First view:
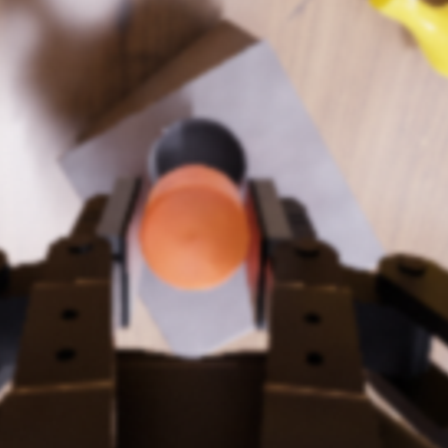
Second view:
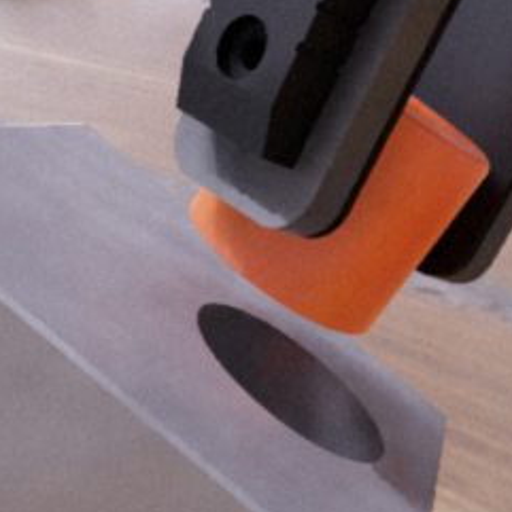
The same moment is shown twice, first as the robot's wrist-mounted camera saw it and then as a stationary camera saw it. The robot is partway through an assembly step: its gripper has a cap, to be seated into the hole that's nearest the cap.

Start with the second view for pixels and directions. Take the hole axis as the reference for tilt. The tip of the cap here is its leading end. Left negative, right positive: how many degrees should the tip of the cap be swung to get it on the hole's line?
-2°

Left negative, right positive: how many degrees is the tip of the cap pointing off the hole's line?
2°

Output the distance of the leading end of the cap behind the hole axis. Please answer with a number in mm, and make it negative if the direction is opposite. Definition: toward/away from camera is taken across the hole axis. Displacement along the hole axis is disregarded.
6

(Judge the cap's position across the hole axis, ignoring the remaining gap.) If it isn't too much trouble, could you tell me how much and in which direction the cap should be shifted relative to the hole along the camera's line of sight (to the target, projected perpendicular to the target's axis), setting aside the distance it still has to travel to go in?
6 mm toward the camera

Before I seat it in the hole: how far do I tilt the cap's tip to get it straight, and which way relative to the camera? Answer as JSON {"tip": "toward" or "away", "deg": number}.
{"tip": "toward", "deg": 3}

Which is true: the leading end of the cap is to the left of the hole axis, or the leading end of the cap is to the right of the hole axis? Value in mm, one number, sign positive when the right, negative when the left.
-10
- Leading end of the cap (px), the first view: (195, 213)
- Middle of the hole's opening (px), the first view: (197, 167)
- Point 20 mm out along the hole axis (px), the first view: (192, 179)
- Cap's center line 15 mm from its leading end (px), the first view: (194, 228)
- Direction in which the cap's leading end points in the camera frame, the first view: [0.00, -0.16, 0.99]
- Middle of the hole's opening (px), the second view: (292, 379)
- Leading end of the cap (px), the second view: (280, 265)
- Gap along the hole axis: 9 mm
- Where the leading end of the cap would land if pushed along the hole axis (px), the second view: (239, 317)
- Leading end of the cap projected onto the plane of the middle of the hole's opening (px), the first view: (197, 207)

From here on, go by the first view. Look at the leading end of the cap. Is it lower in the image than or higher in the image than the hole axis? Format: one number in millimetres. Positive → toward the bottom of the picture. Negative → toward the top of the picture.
12

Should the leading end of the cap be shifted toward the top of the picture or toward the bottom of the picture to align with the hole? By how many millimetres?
12 mm up
